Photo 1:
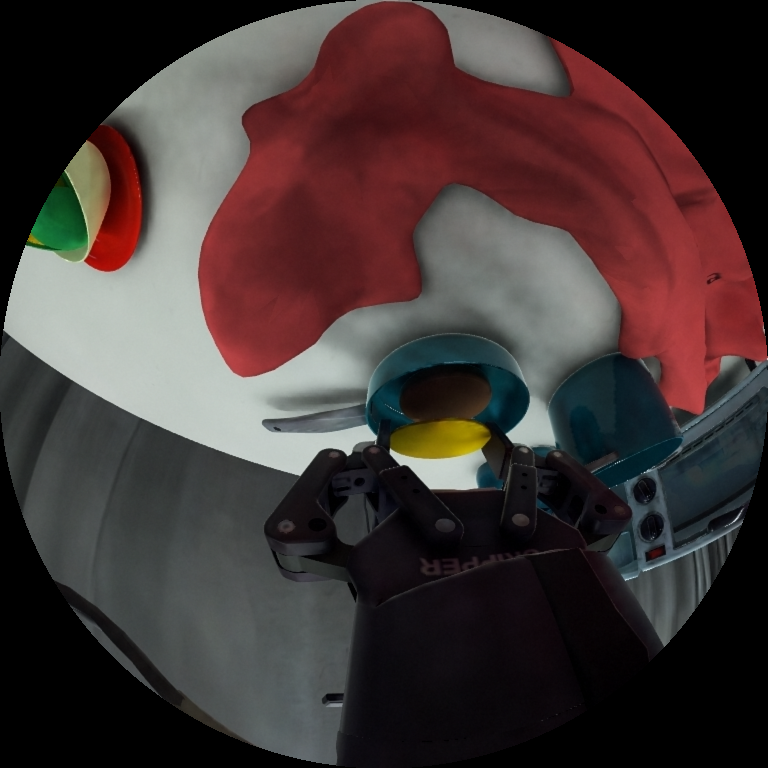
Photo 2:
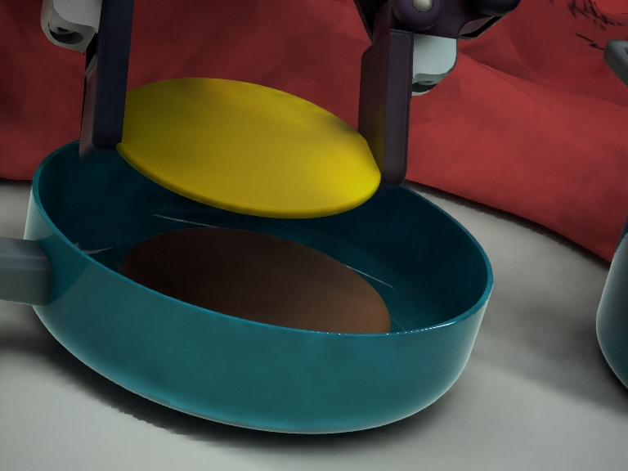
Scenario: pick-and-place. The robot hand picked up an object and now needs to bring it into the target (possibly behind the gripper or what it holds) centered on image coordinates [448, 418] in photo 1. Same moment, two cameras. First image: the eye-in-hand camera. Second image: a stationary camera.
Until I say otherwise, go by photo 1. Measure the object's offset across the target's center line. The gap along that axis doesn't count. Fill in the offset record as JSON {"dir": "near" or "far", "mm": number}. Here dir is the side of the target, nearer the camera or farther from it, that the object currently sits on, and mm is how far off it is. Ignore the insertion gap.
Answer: {"dir": "near", "mm": 4.6}

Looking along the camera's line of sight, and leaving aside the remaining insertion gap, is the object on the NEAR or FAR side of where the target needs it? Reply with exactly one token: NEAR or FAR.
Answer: NEAR

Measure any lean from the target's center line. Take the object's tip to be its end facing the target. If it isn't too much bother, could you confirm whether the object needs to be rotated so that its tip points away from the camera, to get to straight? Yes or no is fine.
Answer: Yes

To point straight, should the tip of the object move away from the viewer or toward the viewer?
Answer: away

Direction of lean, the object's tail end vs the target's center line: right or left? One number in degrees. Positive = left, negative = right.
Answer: 2

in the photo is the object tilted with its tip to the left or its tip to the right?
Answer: right
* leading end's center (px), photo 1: [438, 439]
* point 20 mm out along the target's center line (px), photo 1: [451, 445]
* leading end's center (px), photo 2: [244, 148]
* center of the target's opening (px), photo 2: [265, 223]
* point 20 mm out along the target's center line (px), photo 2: [283, 147]
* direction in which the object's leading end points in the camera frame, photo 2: [-0.23, 0.85, 0.47]
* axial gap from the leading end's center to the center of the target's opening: 17.2 mm
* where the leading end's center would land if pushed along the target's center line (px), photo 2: [229, 213]
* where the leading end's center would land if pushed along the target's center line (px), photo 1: [437, 416]
